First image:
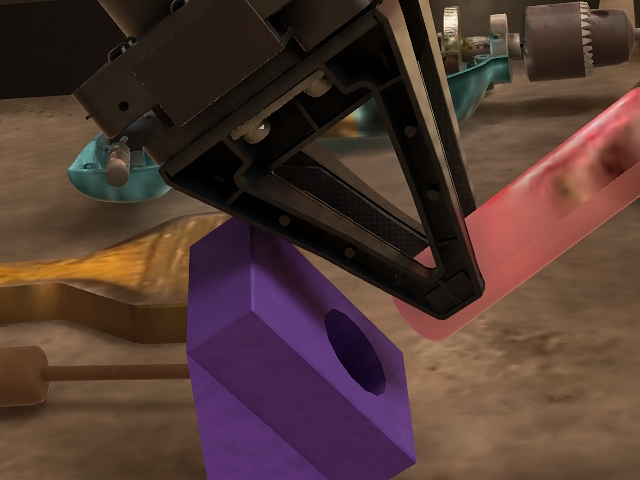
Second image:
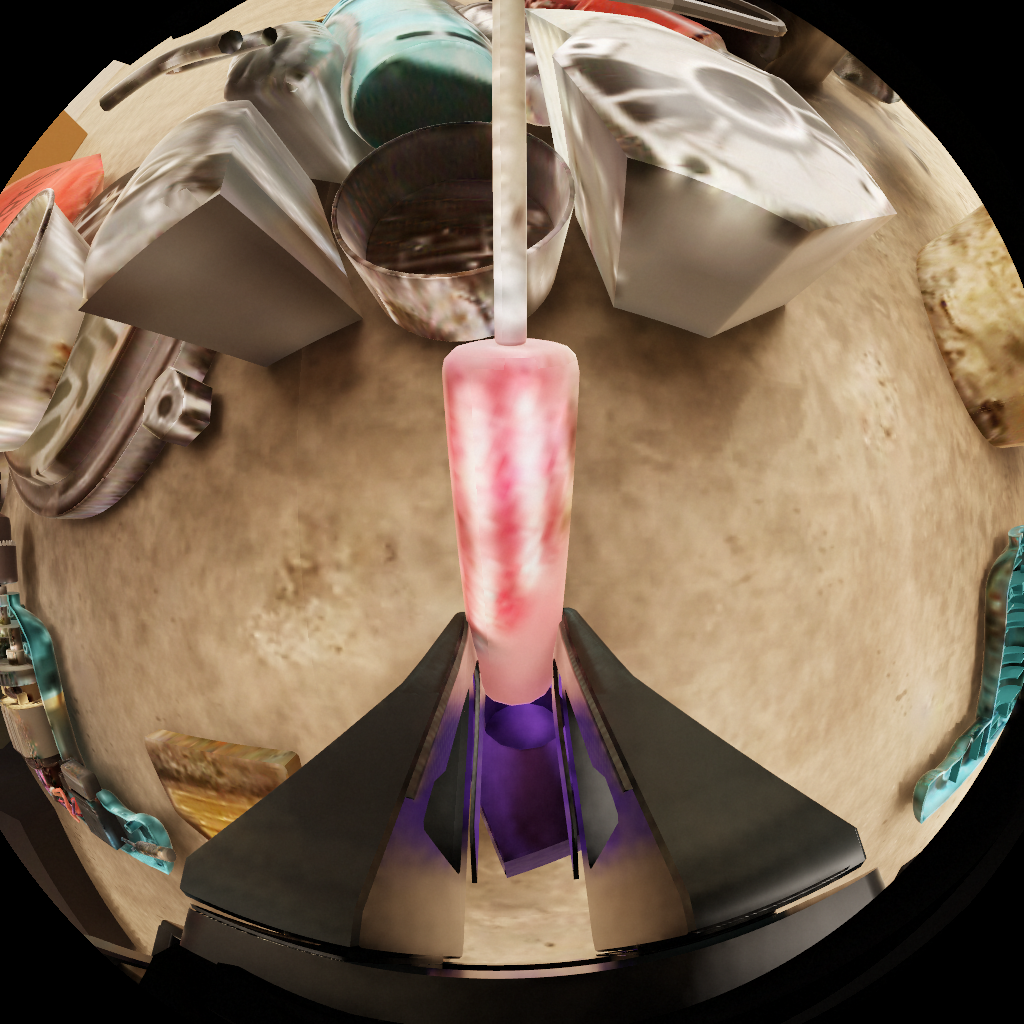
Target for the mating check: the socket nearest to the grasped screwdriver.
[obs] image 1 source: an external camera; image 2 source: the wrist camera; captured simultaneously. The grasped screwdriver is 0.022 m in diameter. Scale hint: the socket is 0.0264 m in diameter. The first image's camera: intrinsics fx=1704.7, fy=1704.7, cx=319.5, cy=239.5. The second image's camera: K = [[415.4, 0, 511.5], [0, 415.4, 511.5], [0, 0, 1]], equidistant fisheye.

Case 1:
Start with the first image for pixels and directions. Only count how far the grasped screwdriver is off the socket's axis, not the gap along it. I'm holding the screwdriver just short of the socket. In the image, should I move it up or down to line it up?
down
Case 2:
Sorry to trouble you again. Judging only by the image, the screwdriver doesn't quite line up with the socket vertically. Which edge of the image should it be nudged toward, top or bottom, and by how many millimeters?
Bottom, 0.7 mm
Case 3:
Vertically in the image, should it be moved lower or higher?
Lower
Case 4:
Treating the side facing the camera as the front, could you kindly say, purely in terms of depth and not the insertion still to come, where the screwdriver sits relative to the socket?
Behind it
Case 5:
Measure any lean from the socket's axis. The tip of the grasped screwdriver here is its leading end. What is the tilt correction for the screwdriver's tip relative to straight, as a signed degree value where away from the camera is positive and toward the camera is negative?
-2°
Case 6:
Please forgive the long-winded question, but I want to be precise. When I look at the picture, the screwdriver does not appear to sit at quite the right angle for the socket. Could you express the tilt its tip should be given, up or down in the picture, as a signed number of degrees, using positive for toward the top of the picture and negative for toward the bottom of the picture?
+4°
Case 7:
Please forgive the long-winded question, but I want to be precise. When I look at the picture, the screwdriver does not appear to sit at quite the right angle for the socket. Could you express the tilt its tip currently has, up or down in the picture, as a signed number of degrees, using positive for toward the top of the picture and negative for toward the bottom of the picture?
-4°
